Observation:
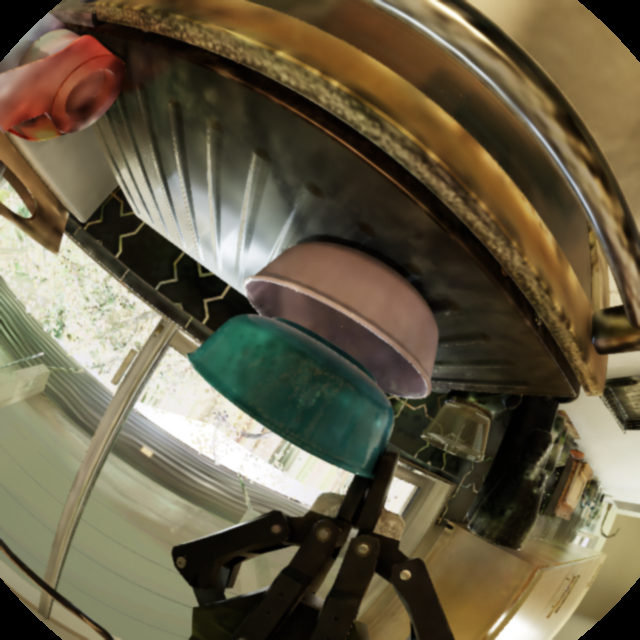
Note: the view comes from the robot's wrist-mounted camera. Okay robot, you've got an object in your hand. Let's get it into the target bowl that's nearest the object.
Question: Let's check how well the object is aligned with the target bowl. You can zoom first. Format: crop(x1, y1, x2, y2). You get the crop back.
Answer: crop(180, 80, 560, 460)
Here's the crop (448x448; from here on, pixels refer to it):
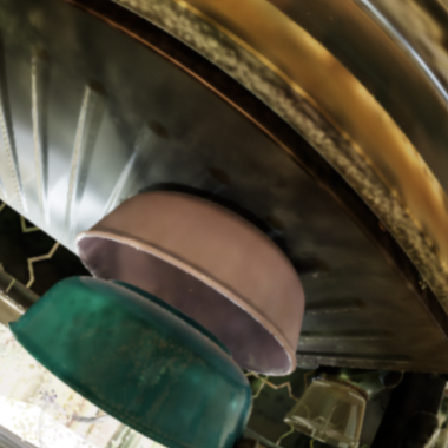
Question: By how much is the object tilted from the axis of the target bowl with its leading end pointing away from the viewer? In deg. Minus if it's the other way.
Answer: -1
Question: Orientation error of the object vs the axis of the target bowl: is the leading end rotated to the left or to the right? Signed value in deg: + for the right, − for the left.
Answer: 1
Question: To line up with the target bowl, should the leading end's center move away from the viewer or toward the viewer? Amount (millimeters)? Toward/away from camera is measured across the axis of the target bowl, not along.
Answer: Can't tell exactly from this view: somewhere between 8.0 mm toward and 3.0 mm away. I'd look again from closer, or from another side.
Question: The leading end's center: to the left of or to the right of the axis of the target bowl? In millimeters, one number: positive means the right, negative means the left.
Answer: -1.7
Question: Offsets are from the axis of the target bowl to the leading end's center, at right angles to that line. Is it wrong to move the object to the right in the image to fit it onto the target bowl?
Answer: No
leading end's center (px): (168, 322)
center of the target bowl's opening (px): (177, 314)
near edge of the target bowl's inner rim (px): (200, 278)
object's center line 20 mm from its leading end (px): (145, 358)
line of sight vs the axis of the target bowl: 77°
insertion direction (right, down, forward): [0.51, -0.81, 0.28]
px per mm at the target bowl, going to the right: 2.1
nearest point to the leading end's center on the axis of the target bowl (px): (171, 324)
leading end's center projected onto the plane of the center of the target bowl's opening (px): (174, 312)
